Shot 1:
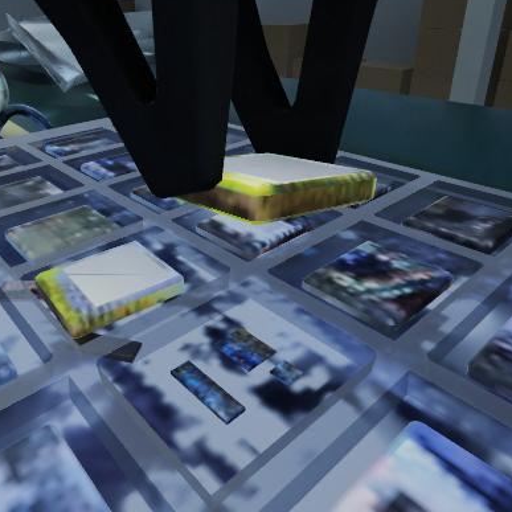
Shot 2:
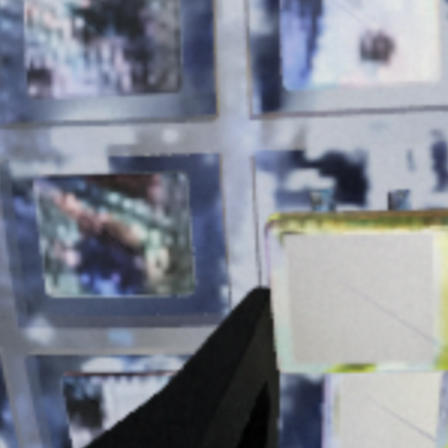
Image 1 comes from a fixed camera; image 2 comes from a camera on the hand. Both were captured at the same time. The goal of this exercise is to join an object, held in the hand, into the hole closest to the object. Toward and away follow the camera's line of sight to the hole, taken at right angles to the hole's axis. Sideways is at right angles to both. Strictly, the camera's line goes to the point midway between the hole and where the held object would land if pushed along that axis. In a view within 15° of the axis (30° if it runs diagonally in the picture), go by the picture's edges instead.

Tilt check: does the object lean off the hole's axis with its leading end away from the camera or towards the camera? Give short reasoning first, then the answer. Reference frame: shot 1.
Leading end at [261, 196]
10 mm back along its center line: [266, 140]
If it were straight, that would be at [263, 142]
The difference has a component of 3.0 px away from the camera
At about 1.64 px/mm, that's 3.0 / 1.64 = 1.8 mm
Its tail end leans asin(1.8 / 10) = 10° that way, so its leading end points towards the camera
Answer: towards
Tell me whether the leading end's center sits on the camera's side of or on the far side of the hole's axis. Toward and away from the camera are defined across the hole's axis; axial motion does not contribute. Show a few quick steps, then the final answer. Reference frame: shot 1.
Shot 1: leading end at [261, 196], hole at [236, 357]
Shot 2: leading end at [374, 287], hole at [369, 233]
Let g be the gap along the axis, d the offset away from shot 1's camera, and s the offset to the right in shot 1
s ≈ 4.1 mm
In shot 1 it looks 27.8 mm out along the axis: 0.74 g + 0.67 d - 0.02 s = 27.8
In shot 2 it looks -3.7 mm across the axis (right is positive): -0.97 d - 0.25 s = -3.7
Solving: g = 35.2 mm, d = 2.8 mm
Answer: far side
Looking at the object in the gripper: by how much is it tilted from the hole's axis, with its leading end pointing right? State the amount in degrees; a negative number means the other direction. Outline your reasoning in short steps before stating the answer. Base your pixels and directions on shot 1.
Leading end at [261, 196]
10 mm back along its center line: [266, 140]
If it were straight, that would be at [263, 142]
The difference has a component of 3.3 px right
At about 5.84 px/mm, that's 3.3 / 5.84 = 0.6 mm
Its tail end leans asin(0.6 / 10) = 3° that way, so its leading end points left
Answer: -3
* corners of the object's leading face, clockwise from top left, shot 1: [146, 190], [265, 176], [377, 201], [255, 228]
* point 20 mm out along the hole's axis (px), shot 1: [237, 274]
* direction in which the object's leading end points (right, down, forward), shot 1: [-0.05, 0.97, 0.23]
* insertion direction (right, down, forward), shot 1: [0.04, 0.92, 0.39]
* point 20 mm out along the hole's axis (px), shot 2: [387, 262]
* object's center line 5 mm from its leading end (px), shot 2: [374, 301]
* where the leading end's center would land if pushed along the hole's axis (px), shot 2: [345, 229]
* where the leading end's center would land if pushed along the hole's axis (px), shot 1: [256, 349]
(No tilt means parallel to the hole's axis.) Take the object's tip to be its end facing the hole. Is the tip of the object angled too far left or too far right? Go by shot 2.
Too far right
